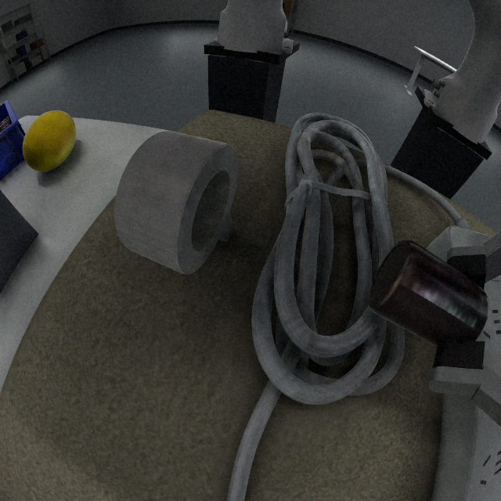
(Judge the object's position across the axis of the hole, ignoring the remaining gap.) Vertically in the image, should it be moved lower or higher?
Lower
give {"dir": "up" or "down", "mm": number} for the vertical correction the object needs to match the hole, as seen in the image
{"dir": "down", "mm": 1.2}
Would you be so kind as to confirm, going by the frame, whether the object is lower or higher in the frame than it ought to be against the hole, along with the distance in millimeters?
Higher, 1.2 mm
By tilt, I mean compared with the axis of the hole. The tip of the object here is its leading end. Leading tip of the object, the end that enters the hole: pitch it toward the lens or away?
Toward the lens
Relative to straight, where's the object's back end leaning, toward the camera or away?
It's leaning toward the camera.
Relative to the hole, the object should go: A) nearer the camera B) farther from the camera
B
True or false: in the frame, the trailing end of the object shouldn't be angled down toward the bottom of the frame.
True
